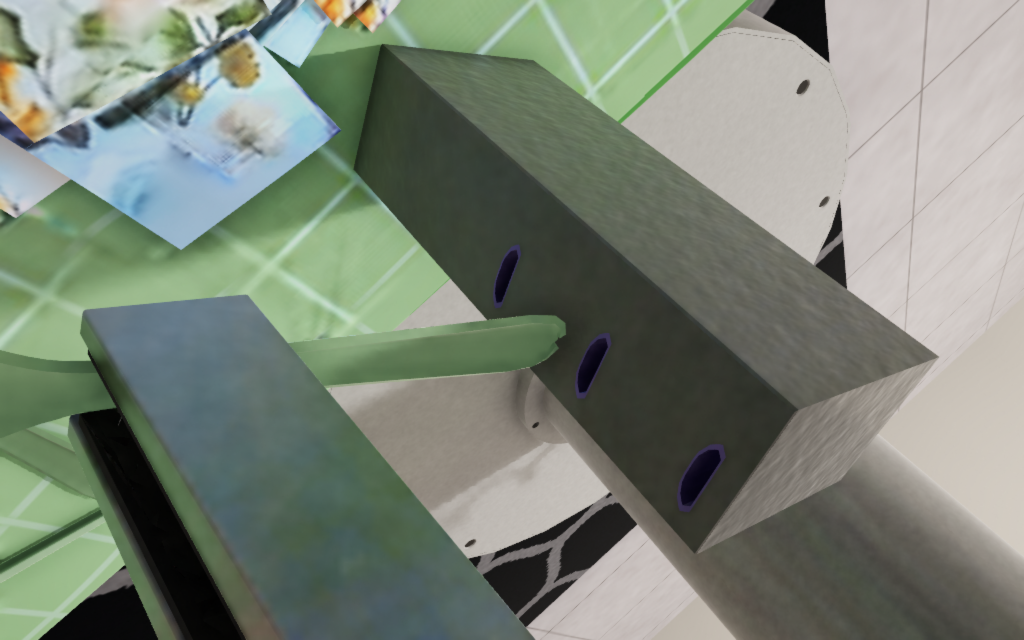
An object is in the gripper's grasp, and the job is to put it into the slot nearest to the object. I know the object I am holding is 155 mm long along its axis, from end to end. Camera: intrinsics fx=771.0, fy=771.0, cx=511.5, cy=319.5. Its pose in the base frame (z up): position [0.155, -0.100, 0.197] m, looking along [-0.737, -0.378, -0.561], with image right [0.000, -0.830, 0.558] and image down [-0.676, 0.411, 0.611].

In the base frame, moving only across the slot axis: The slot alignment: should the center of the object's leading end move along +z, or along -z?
+z
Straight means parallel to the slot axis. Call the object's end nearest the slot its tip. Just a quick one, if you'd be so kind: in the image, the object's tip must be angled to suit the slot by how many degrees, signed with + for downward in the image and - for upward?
-4°
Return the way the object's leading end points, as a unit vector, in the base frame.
[-0.45, -0.89, 0.01]
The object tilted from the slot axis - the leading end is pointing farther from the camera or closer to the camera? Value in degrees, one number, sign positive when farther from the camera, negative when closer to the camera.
3
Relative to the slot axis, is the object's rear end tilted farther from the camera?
No
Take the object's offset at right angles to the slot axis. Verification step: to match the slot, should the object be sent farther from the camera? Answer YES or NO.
YES
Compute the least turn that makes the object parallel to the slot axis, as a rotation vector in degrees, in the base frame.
[0, 0, 5]
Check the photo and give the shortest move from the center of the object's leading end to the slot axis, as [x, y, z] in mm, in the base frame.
[-5.5, 2.2, 4.3]
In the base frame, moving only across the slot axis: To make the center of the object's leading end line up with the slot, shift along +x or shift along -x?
-x
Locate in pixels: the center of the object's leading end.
(559, 338)
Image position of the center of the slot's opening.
(590, 364)
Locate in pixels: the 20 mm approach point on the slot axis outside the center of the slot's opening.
(522, 380)
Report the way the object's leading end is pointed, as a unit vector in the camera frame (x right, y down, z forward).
[0.75, -0.06, 0.66]
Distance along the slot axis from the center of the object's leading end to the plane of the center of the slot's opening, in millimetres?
9 mm
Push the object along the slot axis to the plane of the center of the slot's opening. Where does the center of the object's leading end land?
(588, 332)
